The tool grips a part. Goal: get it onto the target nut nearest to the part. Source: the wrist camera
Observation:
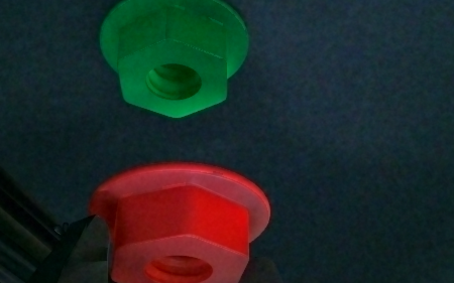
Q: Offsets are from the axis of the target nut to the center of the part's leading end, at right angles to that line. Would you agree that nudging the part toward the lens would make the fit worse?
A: Yes
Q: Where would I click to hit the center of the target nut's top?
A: [173, 82]
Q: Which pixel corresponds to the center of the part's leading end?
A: [180, 209]
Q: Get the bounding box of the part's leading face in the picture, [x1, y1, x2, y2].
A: [89, 159, 269, 250]
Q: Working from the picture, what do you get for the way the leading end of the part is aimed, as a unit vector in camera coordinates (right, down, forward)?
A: [-0.02, -0.82, 0.57]
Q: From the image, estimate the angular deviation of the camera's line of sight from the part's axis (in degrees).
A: 60
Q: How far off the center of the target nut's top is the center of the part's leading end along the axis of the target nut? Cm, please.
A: 3.43 cm
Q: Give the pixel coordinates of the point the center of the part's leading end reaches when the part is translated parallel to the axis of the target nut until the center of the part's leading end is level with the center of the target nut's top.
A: [183, 74]
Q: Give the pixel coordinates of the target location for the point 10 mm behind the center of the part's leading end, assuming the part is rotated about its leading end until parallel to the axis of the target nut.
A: [179, 256]
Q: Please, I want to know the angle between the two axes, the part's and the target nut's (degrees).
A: 0
